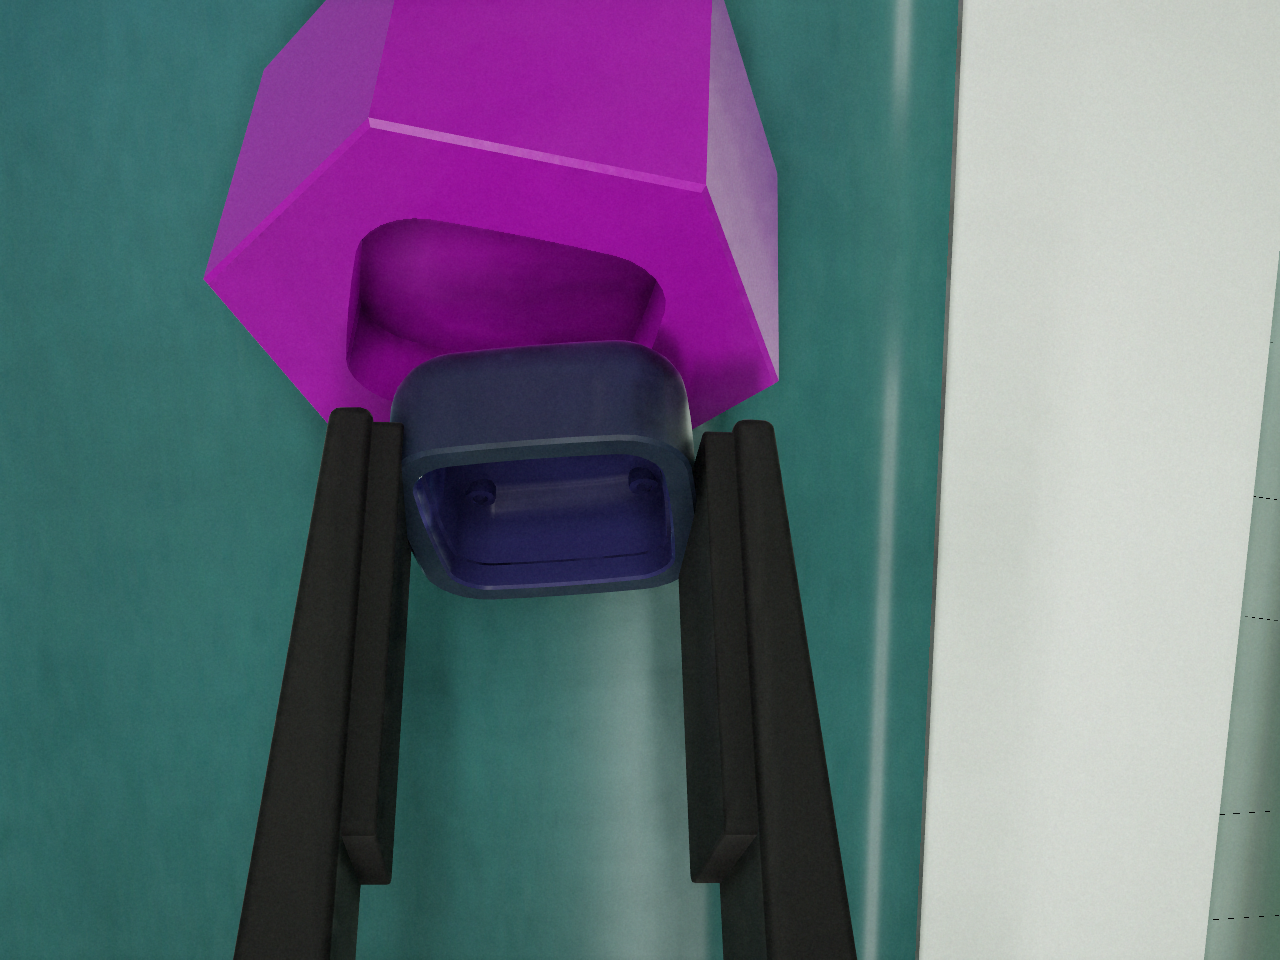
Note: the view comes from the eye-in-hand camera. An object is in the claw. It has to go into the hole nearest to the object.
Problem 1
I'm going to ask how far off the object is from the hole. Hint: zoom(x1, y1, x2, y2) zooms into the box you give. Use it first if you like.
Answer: zoom(90, 0, 790, 700)
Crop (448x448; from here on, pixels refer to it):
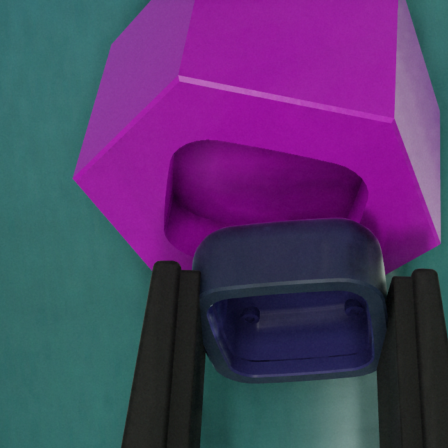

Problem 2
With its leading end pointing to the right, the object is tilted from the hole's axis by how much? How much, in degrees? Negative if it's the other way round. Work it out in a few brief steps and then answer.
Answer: Leading end at (294, 262)
10 mm back along its center line: (294, 310)
If it were straight, that would be at (289, 310)
The difference has a component of 4.7 px to the right
At about 5.95 px/mm, that's 4.7 / 5.95 = 0.8 mm
Its tail end leans asin(0.8 / 10) = 5° that way, so its leading end points to the left
=> -5

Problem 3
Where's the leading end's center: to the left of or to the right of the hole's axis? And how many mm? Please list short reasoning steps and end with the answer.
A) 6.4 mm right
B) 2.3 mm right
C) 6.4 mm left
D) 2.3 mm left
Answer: Leading end at (294, 262), hole at (262, 215)
Gap along the axis ≈ 2.9 mm
Pushed straight in, it lands at (296, 248)
Its miss has a component of 37.3 px to the right
Scale that way ≈ 5.83 px/mm
Offset = 37.3 / 5.83 = 6.4 mm
=> A

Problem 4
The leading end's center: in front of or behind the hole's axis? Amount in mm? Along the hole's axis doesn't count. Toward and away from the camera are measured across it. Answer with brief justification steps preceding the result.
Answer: Leading end at (294, 262), hole at (262, 215)
Gap along the axis ≈ 2.9 mm
Pushed straight in, it lands at (296, 248)
Its miss has a component of 29.4 px away from the viewer
Scale that way ≈ 3.5 px/mm
Offset = 29.4 / 3.5 = 8.4 mm
=> 8.4 mm behind

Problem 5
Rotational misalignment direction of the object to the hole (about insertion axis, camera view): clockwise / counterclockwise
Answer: counterclockwise

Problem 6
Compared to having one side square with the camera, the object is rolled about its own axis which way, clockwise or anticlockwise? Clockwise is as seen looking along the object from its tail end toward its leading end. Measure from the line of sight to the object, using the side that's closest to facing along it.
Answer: Anticlockwise

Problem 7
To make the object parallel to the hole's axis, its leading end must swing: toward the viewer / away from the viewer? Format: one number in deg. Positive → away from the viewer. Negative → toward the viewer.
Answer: -1

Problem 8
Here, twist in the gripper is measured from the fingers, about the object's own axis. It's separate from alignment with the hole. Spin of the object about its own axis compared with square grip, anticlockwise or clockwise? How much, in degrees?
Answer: 11° anticlockwise

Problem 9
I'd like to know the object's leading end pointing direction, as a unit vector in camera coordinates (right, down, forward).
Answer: [-0.03, -0.84, 0.54]
